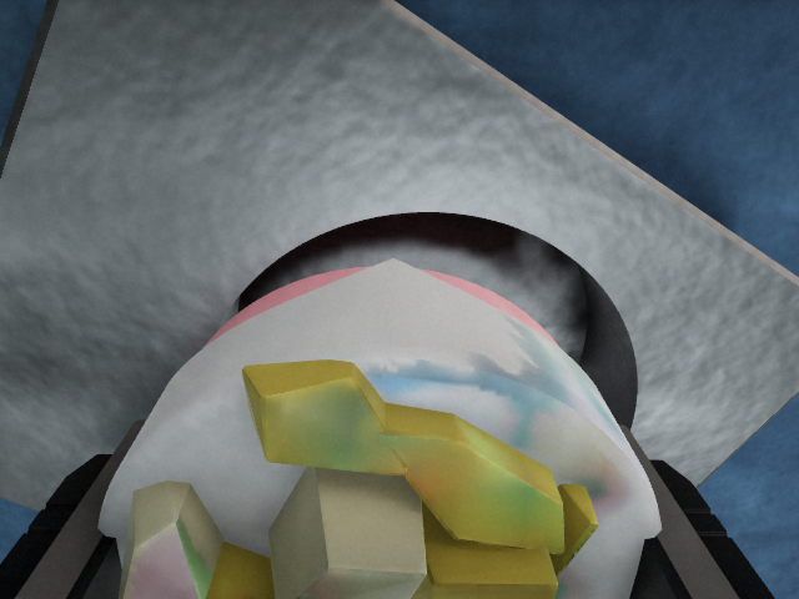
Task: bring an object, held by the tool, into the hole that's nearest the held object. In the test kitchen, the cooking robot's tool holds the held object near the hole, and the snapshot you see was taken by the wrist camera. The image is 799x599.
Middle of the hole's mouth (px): [421, 419]
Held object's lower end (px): [382, 448]
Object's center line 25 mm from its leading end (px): [382, 574]
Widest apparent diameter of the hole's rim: 436 px
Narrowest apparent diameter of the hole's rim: 354 px
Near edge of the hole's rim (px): [414, 212]
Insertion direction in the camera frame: [-0.03, -0.44, 0.90]
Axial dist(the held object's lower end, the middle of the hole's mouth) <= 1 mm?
Yes
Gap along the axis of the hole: 1 mm
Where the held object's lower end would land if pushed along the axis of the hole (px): [382, 444]
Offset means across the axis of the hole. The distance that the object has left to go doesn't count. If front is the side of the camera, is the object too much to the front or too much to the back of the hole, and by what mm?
Too much to the back, 5 mm.
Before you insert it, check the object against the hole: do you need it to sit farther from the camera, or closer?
Closer
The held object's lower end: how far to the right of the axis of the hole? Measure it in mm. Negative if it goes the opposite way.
-7
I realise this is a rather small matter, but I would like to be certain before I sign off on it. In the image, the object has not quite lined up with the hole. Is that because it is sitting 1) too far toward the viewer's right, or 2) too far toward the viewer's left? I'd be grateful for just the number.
2
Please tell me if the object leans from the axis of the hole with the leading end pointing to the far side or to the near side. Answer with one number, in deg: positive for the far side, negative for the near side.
1
